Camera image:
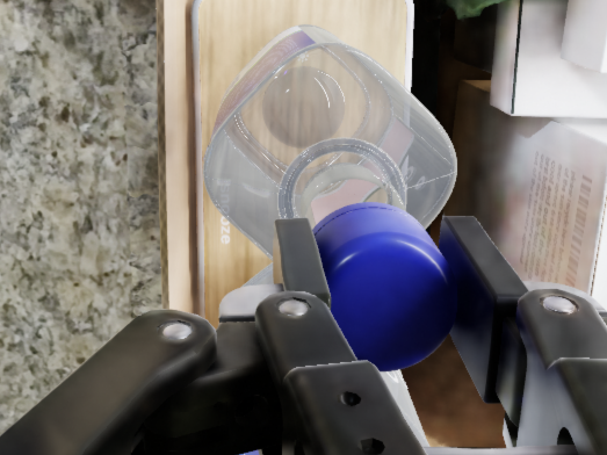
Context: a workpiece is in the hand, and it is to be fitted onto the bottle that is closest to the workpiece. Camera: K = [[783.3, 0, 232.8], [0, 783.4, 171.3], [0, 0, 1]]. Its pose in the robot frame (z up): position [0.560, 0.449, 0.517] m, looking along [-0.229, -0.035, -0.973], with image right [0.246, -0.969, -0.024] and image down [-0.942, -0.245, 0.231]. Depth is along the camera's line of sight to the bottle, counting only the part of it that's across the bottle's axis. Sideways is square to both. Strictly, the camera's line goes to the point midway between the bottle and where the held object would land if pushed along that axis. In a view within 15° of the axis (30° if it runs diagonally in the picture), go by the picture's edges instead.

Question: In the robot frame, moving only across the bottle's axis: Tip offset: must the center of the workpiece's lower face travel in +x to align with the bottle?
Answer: yes

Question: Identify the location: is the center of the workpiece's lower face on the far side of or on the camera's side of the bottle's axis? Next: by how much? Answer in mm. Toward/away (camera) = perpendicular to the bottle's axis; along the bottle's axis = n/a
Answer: far side, 8 mm

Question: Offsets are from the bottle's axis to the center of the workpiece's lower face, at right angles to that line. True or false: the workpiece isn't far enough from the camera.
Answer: False

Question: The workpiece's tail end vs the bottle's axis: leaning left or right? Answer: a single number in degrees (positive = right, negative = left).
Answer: 1

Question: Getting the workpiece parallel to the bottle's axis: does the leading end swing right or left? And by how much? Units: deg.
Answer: right, 1 deg

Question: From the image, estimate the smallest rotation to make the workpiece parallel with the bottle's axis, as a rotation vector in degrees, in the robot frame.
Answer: [-2, 1, 0]

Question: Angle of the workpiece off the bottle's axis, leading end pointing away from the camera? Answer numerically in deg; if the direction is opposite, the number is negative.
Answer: -2

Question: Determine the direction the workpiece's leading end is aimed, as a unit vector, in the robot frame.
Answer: [0.02, 0.04, -1.00]

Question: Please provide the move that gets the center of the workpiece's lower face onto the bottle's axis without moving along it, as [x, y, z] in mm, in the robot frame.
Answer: [7.0, 4.6, 0.0]
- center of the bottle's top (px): (352, 225)
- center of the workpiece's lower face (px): (366, 267)
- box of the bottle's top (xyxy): [296, 171, 408, 277]
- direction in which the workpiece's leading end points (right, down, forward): [-0.01, -0.26, 0.97]
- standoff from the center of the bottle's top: 6 mm
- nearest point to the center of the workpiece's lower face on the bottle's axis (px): (355, 232)
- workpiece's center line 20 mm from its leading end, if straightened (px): (380, 302)
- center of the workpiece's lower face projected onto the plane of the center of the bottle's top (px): (362, 258)
